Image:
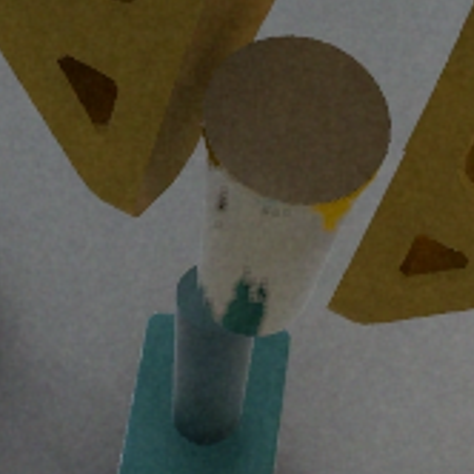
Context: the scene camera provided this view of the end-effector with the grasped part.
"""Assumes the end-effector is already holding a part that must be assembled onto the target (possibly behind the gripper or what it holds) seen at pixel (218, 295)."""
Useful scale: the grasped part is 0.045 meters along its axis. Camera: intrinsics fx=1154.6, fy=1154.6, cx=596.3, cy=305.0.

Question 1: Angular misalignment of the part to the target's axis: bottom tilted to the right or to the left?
left
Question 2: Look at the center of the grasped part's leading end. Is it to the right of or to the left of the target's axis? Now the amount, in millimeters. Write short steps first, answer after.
Bottom at (254, 283), target at (218, 295)
Gap along the axis ≈ 2.9 mm
Pushed straight on, it lands at (253, 295)
Its miss has a component of 34.2 px to the right
Scale that way ≈ 9.04 px/mm
Offset = 34.2 / 9.04 = 3.8 mm
Answer: right, 3.8 mm
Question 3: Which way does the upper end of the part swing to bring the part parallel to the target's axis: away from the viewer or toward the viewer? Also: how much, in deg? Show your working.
Bottom at (254, 283)
30 mm back along its center line: (281, 186)
If it were straight, that would be at (277, 136)
The difference has a component of 47.0 px toward the viewer
At about 9.14 px/mm, that's 47.0 / 9.14 = 5.1 mm
Its upper end leans asin(5.1 / 30) = 10° that way, so its bottom points away from the viewer
Answer: away, 10°
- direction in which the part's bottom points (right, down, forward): [-0.35, 0.28, 0.90]
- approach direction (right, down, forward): [-0.32, 0.44, 0.84]
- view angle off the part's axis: 18°
